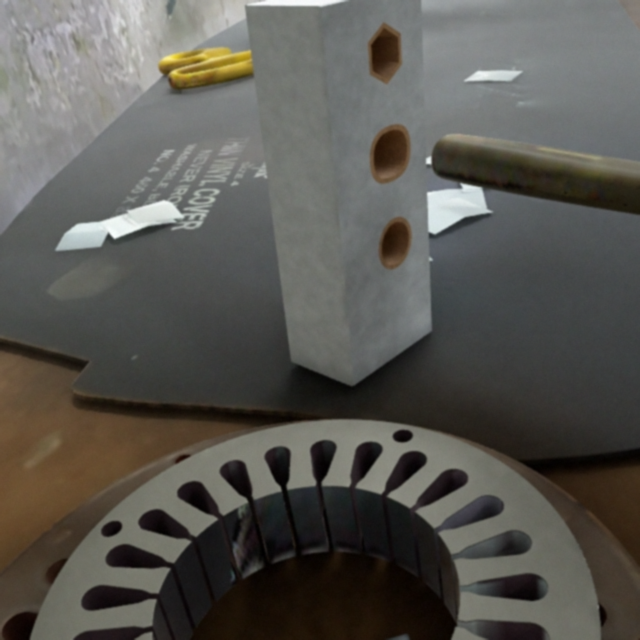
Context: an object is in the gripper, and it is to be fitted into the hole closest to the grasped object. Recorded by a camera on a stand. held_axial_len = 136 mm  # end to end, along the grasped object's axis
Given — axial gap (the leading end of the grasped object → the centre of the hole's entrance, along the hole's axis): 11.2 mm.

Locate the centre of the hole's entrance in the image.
(390, 154)

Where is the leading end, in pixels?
(440, 155)

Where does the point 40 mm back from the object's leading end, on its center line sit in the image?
(590, 180)

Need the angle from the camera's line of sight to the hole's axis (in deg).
53.0°

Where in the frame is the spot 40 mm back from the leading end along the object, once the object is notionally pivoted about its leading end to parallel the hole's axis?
(589, 177)

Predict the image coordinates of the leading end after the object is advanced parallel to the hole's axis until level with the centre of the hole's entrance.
(404, 149)

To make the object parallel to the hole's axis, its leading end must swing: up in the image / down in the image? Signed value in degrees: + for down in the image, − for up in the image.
0.8

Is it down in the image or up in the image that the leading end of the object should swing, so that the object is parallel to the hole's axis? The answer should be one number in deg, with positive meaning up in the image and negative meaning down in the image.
-0.8

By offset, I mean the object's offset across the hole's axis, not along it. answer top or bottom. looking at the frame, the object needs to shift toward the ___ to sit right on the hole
bottom

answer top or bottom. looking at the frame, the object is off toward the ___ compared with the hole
top

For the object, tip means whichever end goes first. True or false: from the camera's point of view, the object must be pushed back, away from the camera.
False

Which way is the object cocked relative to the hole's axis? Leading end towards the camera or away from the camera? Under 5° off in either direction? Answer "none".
none

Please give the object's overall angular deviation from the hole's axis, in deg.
1.2°
